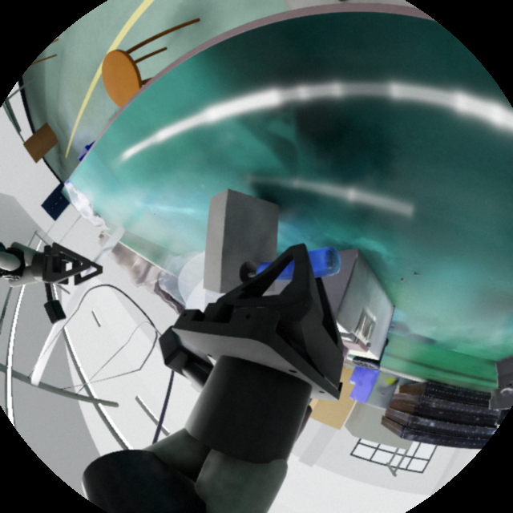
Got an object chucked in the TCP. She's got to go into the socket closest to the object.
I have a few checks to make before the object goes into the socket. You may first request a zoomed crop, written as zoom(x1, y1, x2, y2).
zoom(190, 230, 290, 330)
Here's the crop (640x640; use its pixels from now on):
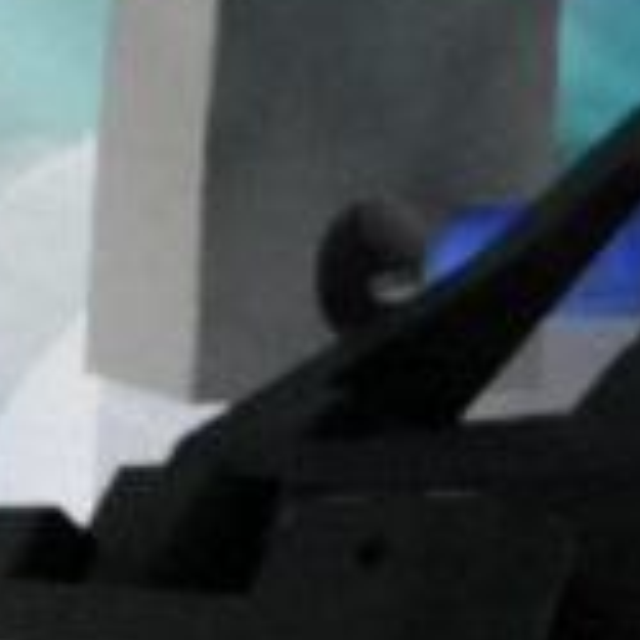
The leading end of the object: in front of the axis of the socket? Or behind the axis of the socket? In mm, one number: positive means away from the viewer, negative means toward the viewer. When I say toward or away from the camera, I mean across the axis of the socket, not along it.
-1.9
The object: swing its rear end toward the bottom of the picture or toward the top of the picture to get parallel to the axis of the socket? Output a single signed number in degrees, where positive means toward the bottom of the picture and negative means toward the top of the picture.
11
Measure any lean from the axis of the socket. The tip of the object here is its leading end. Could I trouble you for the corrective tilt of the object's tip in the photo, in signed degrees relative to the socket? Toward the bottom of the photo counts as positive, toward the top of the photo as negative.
-11°
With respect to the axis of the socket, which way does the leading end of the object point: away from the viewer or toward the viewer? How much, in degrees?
Toward, 10°
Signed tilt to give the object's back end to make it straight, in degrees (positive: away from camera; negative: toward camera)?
-10°
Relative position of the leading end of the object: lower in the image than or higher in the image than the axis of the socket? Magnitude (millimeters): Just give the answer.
Lower, 2.1 mm
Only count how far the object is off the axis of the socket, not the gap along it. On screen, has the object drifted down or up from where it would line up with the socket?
Down
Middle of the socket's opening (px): (380, 274)
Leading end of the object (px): (379, 288)
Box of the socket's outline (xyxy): [315, 197, 440, 352]
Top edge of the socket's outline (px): (388, 196)
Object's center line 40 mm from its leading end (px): (601, 251)
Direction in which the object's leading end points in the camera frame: [-0.76, 0.18, 0.63]
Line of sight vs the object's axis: 48°
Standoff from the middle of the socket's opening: 2.5 mm
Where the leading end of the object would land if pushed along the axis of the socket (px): (369, 287)
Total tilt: 15°
